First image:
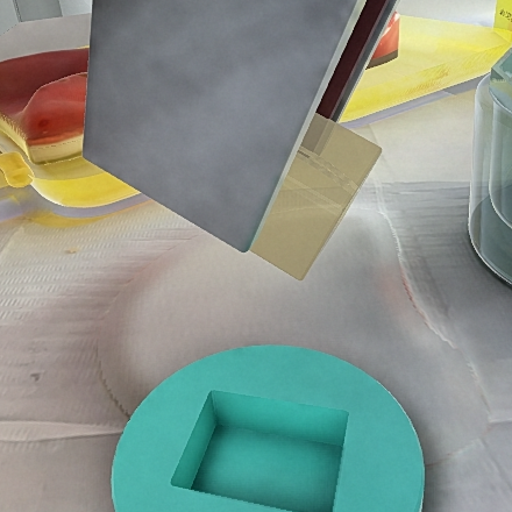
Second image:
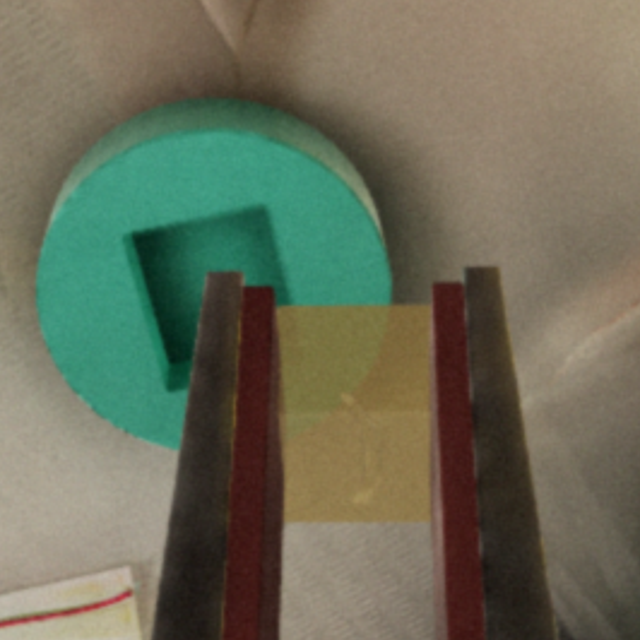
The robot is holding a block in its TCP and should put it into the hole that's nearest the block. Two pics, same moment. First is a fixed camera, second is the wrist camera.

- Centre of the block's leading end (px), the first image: [261, 212]
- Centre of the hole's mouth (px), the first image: [263, 446]
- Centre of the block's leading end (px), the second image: [355, 363]
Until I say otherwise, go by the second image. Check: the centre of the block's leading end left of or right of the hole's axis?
Right
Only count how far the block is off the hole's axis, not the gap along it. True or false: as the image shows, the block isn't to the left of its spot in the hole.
True
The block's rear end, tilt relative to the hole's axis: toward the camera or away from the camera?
Away
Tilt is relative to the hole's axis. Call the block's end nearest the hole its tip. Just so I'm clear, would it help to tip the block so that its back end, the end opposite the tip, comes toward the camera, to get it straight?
Yes
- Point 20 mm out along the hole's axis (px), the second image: [213, 369]
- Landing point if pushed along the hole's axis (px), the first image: [275, 367]
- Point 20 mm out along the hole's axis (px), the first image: [251, 344]
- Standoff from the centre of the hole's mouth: 31 mm
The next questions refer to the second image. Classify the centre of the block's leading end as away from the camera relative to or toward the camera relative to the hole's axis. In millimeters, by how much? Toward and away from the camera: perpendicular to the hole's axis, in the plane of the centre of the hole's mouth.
5 mm toward
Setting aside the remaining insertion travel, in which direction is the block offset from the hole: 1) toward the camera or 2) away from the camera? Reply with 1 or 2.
1
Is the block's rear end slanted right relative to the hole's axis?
No
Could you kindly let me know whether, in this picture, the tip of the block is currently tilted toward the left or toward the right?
The tip is tilted toward the right.
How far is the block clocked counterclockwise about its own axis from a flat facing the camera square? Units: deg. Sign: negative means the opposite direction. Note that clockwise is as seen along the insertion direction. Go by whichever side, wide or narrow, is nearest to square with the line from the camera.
-0.5
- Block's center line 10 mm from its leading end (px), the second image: [356, 439]
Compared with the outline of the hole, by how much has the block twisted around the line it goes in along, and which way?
Clockwise, 10.7°.
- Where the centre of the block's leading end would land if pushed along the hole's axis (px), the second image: [337, 258]
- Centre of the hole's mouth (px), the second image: [215, 300]
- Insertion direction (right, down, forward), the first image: [0.11, 0.85, 0.52]
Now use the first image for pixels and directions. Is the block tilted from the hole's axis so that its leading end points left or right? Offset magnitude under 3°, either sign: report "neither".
Left
